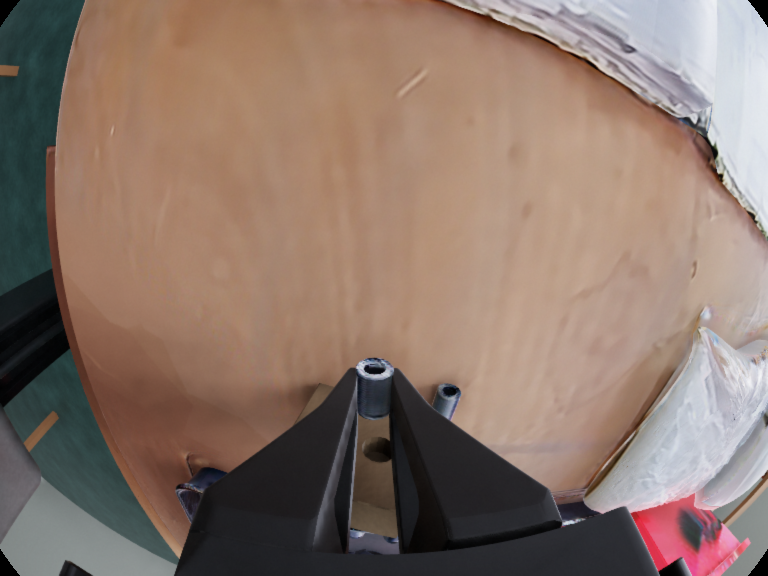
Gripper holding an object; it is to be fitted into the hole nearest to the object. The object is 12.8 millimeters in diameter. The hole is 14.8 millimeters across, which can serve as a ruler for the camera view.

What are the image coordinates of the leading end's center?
(373, 408)
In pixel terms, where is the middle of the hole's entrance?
(378, 449)
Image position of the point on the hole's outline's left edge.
(361, 445)
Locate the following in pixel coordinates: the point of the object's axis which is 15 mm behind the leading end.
(374, 376)
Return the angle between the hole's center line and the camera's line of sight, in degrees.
40°
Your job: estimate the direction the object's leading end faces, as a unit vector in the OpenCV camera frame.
[-0.03, 0.93, 0.36]
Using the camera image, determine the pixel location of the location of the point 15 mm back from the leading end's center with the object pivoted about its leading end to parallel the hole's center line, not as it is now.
(379, 376)
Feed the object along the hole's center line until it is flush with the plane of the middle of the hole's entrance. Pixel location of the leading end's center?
(365, 456)
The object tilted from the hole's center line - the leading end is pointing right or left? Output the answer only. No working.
right
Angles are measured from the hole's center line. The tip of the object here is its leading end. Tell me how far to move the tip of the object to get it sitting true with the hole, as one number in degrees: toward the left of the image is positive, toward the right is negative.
6°
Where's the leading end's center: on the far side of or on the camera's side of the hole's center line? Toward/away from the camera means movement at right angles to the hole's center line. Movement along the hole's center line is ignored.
camera's side
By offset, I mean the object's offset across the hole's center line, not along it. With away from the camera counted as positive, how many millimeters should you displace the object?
5.7 mm
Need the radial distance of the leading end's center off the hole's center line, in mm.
7.6 mm
